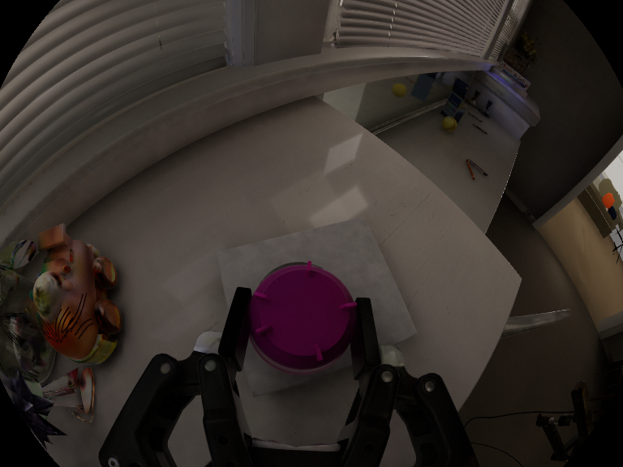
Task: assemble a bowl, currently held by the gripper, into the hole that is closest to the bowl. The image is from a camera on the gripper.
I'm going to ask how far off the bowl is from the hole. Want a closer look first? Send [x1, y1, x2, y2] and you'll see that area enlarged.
[170, 220, 410, 460]
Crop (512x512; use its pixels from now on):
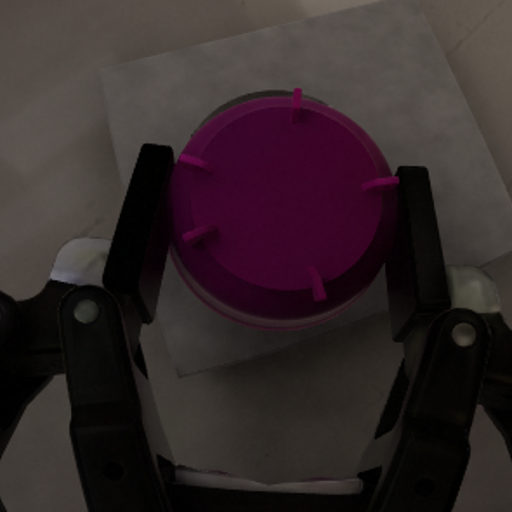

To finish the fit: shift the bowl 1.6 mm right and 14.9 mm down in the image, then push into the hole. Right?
Not yet. That move goes the wrong way. Move the bowl 1.6 mm right and 14.9 mm up in the image. Then push it straight in.

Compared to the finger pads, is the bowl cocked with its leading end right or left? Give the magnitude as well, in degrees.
1° left

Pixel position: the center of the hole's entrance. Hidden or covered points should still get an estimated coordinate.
(278, 182)

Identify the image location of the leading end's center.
(278, 219)

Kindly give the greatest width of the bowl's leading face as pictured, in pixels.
224

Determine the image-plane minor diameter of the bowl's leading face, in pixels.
215

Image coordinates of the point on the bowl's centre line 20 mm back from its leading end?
(283, 205)

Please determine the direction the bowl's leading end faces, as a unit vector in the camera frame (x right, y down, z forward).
[-0.10, 0.51, 0.86]

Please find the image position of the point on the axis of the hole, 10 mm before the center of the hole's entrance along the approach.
(281, 175)

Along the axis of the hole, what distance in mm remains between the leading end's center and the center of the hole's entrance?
Unclear when looking along the axis: about 18 to 36 mm. A side view would help.

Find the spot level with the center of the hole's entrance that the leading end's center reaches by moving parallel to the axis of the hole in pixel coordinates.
(272, 229)

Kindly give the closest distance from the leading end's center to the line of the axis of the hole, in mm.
15.0
